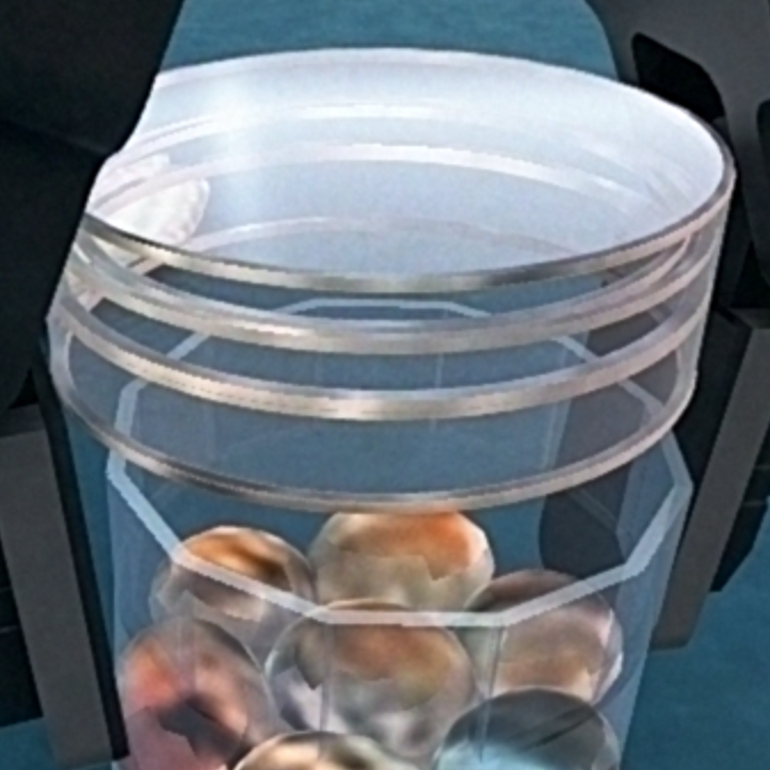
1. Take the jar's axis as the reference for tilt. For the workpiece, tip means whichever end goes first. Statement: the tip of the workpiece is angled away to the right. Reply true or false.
true

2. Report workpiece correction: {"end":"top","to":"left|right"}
{"end":"top","to":"right"}

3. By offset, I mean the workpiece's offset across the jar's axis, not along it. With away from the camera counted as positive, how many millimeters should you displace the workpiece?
-8 mm

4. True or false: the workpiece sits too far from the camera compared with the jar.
True

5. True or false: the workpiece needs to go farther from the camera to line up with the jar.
False

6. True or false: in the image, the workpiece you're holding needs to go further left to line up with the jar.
False

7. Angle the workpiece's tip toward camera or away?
away
